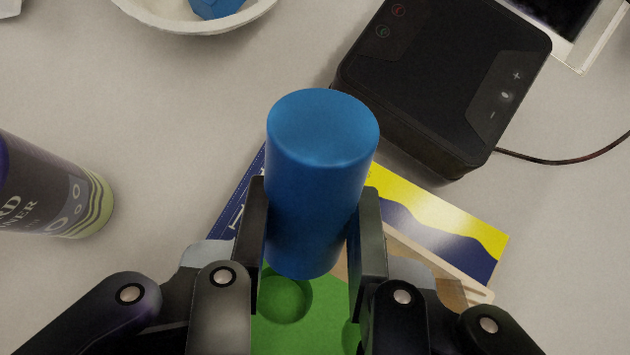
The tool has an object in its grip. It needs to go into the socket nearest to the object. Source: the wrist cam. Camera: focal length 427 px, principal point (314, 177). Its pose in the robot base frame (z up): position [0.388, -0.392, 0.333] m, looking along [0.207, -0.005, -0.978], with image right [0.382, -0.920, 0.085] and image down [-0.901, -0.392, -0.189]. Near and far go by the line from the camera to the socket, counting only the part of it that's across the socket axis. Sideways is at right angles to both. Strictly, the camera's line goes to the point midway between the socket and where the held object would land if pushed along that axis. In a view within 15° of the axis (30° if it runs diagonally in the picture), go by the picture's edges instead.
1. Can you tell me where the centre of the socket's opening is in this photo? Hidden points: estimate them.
(282, 293)
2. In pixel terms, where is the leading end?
(301, 244)
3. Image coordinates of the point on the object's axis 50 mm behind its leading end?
(318, 147)
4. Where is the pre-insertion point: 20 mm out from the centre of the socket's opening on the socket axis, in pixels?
(292, 275)
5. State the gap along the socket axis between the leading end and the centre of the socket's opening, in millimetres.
60.8 mm
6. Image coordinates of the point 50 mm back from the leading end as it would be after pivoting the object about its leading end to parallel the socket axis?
(344, 155)
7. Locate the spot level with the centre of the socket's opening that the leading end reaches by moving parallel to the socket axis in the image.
(270, 306)
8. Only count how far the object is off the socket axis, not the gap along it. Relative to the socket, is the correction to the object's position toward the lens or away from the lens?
Away from the lens
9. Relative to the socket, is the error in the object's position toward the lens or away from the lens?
Toward the lens
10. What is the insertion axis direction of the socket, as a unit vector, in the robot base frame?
[-0.48, 0.00, -0.88]
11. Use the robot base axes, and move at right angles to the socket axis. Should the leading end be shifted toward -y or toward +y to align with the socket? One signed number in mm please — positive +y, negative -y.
-3.0
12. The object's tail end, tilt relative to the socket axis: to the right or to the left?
Left
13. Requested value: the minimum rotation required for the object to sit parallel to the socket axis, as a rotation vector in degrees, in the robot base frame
[7, 1, -4]
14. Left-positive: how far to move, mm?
-2.3 mm
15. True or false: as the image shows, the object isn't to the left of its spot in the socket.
False
